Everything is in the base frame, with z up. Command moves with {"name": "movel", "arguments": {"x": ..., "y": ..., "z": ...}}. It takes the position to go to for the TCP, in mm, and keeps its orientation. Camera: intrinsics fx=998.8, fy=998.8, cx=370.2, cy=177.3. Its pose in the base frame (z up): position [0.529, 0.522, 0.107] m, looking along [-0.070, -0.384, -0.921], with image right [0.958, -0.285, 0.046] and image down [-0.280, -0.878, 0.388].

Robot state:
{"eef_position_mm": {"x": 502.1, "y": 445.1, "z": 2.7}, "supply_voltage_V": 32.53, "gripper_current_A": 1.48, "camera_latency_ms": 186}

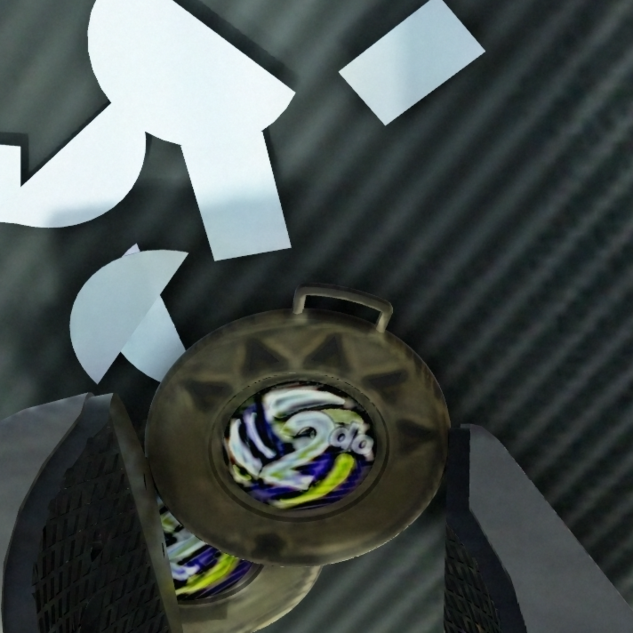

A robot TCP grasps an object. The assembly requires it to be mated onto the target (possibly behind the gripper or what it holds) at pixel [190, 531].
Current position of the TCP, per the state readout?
{"x": 502.1, "y": 445.1, "z": 2.7}
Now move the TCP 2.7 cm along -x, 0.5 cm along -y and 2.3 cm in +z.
{"name": "movel", "arguments": {"x": 475.1, "y": 440.1, "z": 25.7}}
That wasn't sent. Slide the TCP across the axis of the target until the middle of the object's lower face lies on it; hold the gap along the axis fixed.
{"name": "movel", "arguments": {"x": 482.7, "y": 433.3, "z": 2.7}}
